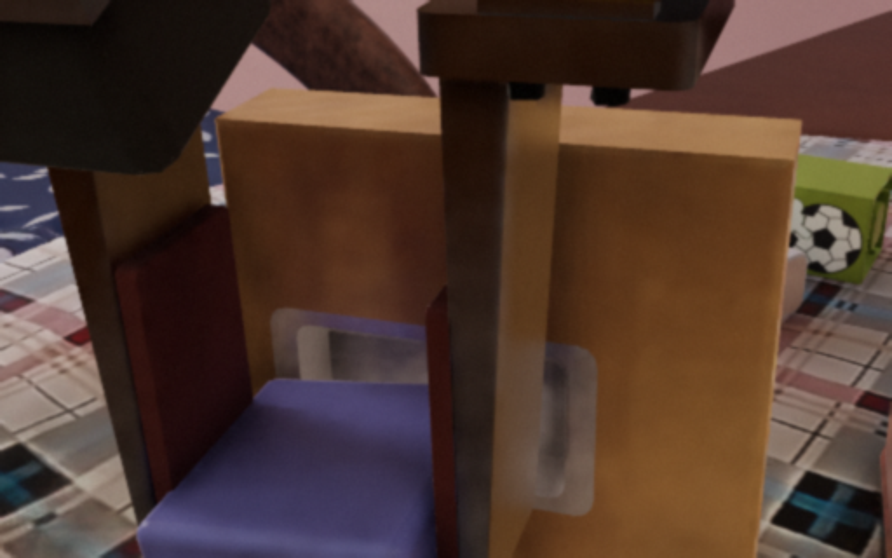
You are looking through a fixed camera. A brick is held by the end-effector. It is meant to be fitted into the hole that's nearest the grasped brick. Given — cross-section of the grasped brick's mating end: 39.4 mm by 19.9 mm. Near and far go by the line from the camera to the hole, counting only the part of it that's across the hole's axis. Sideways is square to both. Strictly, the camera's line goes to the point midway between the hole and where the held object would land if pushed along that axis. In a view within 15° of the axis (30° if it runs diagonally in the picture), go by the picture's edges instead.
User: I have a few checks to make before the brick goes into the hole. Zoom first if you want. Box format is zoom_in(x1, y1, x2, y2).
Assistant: zoom_in(170, 38, 690, 558)
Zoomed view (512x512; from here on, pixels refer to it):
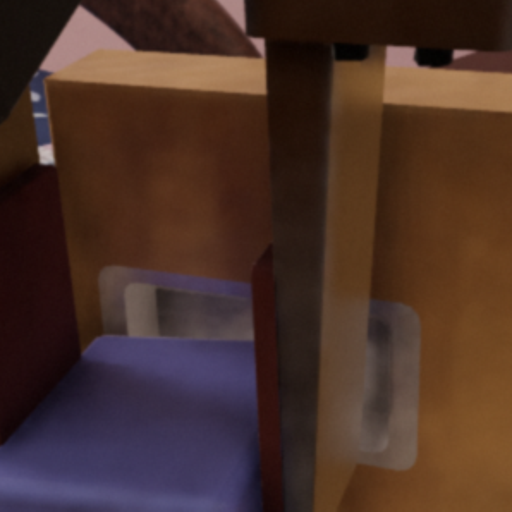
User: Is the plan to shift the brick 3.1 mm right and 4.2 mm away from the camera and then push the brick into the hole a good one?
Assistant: No. That move goes the wrong way. Turn the brick 7° clockwise, as seen from its tail end. Shift the brick 3.1 mm right and 4.2 mm towards the camera. Then guide it straight in.
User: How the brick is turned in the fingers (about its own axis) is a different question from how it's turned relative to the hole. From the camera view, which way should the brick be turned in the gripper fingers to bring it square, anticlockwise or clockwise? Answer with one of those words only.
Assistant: clockwise
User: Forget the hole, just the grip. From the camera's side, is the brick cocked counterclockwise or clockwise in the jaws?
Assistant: counterclockwise
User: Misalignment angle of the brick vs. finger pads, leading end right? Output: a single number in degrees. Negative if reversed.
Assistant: 0
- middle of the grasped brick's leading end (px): (216, 387)
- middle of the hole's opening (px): (254, 367)
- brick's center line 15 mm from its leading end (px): (178, 442)
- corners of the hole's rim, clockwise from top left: (122, 280), (390, 316), (388, 455), (135, 410)
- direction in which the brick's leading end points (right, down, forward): [0.33, -0.43, 0.84]
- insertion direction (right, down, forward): [0.33, -0.40, 0.85]
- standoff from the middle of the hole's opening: 4.5 mm
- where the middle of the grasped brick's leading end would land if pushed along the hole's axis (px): (226, 372)
